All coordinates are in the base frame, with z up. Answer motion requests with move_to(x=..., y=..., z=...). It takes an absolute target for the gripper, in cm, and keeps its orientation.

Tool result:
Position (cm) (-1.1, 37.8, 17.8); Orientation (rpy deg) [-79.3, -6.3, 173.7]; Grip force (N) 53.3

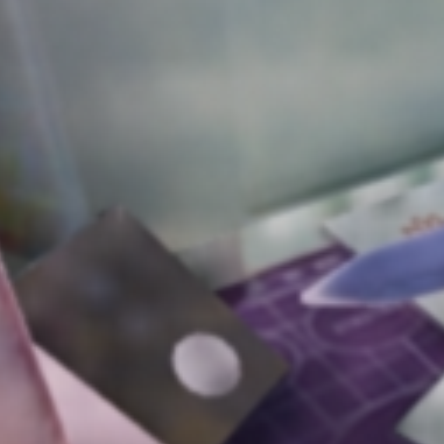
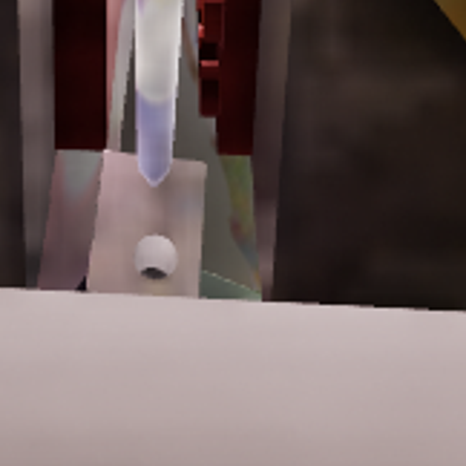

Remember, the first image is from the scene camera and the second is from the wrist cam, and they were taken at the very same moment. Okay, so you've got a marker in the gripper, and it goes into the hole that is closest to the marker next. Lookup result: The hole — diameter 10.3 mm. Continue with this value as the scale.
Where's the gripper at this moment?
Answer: (-1.1, 37.8, 17.8)

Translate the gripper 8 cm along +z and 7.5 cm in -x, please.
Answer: move_to(x=-8.6, y=37.8, z=25.8)

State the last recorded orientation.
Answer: [-79.3, -6.3, 173.7]
